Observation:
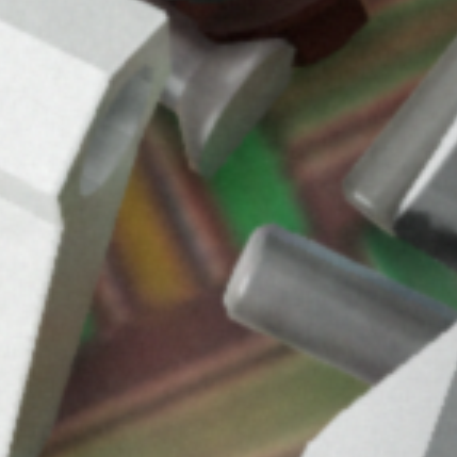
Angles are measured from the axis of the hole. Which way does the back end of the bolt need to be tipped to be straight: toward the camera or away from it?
The back end needs to be tipped toward the camera.
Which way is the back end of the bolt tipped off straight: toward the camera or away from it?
The back end is tipped away from the camera.
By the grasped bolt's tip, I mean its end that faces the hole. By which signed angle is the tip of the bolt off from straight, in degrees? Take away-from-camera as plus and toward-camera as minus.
-15°
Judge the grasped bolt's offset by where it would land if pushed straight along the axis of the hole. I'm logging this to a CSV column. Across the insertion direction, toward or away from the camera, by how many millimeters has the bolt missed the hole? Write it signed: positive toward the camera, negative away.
-5.2
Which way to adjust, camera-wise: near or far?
Near.
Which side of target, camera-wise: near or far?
Far.
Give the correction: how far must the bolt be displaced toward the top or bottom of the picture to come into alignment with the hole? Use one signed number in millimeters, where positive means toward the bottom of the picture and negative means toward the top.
-6.2 mm
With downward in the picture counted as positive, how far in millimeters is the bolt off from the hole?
+6.2 mm
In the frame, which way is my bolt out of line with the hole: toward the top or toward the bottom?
bottom
